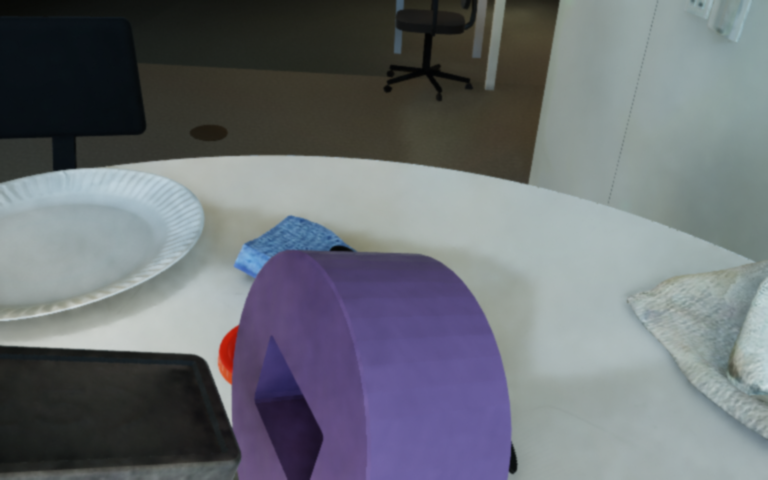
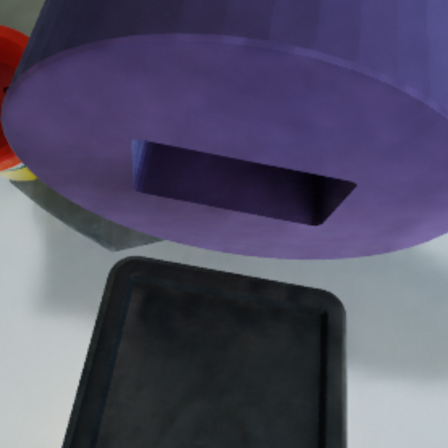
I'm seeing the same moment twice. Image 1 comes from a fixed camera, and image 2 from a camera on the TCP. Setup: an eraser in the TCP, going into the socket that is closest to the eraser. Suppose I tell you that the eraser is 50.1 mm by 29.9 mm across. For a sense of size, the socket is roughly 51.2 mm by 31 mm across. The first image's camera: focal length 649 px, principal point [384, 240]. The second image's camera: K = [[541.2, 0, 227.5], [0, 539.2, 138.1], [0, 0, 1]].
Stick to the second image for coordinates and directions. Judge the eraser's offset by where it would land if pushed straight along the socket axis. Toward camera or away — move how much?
5.0 mm toward the camera.
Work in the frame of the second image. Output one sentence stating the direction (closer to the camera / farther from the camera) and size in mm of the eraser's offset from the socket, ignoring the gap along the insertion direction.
The eraser is 5.0 mm farther from the camera.
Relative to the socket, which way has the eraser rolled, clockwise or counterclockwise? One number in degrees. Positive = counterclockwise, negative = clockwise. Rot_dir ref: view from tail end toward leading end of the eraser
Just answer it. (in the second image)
0.0
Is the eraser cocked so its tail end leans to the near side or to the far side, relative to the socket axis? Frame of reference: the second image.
Near side
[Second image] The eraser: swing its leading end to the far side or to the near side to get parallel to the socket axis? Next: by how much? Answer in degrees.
Near side, 7.3°
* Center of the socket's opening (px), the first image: [284, 415]
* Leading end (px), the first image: [210, 438]
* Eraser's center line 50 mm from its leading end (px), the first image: [36, 444]
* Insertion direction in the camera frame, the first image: [0.85, 0.04, 0.52]
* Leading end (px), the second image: [222, 293]
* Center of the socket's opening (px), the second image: [236, 187]
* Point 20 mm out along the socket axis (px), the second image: [223, 267]
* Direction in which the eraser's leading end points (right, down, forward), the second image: [0.13, -0.80, 0.59]
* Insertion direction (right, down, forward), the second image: [0.15, -0.87, 0.48]
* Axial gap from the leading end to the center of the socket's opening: 24.7 mm
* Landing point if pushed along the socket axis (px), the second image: [237, 195]
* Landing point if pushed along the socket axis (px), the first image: [282, 429]
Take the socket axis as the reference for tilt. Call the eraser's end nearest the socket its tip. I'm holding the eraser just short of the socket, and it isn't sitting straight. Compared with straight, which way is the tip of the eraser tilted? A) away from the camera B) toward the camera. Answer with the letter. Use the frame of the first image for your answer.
A
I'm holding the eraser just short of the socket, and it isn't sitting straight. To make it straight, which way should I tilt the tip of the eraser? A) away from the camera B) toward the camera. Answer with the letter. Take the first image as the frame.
B
